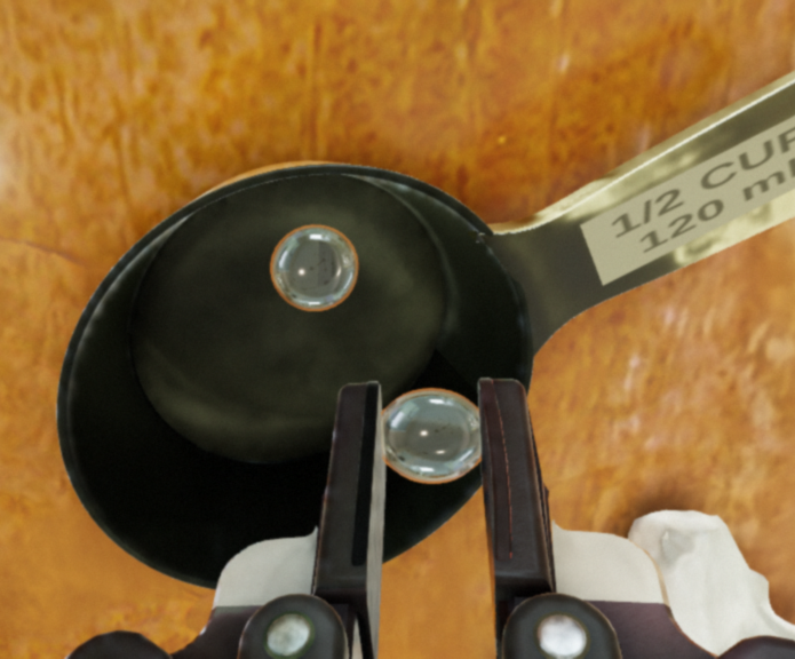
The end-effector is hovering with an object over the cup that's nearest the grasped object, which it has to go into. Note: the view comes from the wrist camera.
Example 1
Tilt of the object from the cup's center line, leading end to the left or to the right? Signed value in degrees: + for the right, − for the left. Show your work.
Leading end at (431, 420)
10 mm back along its center line: (432, 468)
If it were straight, that would be at (446, 453)
The difference has a component of 17.5 px to the left
At about 6.71 px/mm, that's 17.5 / 6.71 = 2.6 mm
Its rear end leans asin(2.6 / 10) = 15° that way, so its leading end points to the right
Answer: +15
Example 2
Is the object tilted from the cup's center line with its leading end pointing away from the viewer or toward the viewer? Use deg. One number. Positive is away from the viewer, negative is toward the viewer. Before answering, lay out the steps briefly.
If it were straight, the object would be seen about 32° from end-on
It's seen about 45° from end-on
Its rear end leans 45 - 32 = 13° away from the viewer, so its leading end points toward the viewer
Answer: -13
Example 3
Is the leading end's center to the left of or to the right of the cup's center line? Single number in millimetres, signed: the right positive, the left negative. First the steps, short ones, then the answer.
Leading end at (431, 420), cup at (302, 403)
Gap along the axis ≈ 12.6 mm
Pushed straight in, it lands at (415, 385)
Its miss has a component of 113.0 px to the right
Scale that way ≈ 5.79 px/mm
Offset = 113.0 / 5.79 = 19.5 mm
Answer: +19.5
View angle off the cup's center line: 28°
